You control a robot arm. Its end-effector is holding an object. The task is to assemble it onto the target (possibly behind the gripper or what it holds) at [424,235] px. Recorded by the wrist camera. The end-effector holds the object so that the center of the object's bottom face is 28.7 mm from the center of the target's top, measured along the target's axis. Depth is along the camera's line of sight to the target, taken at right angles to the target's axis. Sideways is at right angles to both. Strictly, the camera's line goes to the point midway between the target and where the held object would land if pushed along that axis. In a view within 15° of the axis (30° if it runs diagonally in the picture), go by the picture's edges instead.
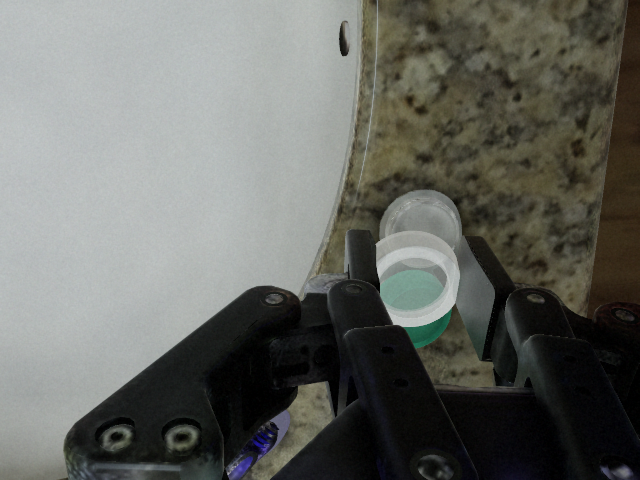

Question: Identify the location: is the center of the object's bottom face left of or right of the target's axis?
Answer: Left

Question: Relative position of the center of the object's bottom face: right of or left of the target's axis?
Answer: Left

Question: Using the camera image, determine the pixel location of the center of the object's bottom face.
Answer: (408, 274)

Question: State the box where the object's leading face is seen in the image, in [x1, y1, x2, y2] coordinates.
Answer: [359, 230, 458, 314]

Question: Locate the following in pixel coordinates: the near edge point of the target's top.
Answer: (407, 206)

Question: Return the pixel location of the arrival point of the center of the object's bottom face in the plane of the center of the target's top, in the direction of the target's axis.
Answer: (391, 240)

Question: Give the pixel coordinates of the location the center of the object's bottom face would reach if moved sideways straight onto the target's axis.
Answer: (446, 268)
